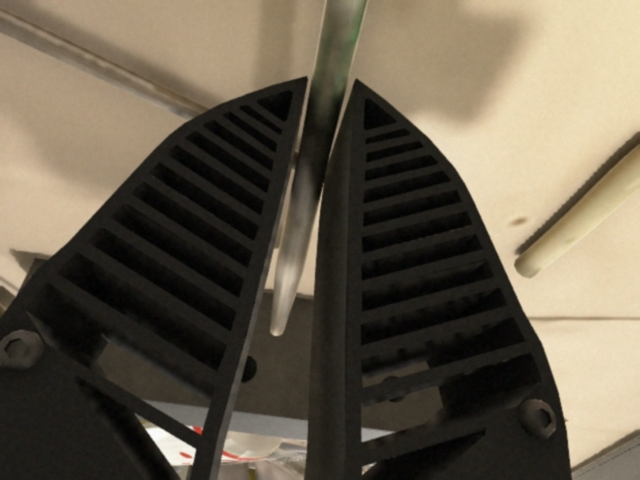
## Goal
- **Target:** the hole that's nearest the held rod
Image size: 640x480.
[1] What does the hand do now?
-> Shift the held rod 0.82 cm to the left and 0.34 cm nearer to the camera. Then slide it straight in.
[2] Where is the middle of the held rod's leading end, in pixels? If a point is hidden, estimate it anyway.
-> [276, 329]
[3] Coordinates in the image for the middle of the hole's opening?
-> [243, 368]
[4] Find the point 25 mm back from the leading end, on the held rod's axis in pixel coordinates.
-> [285, 289]
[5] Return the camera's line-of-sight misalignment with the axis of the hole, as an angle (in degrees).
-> 18
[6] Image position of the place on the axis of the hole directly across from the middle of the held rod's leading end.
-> [246, 336]
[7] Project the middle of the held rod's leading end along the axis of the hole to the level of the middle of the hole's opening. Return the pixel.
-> [269, 361]
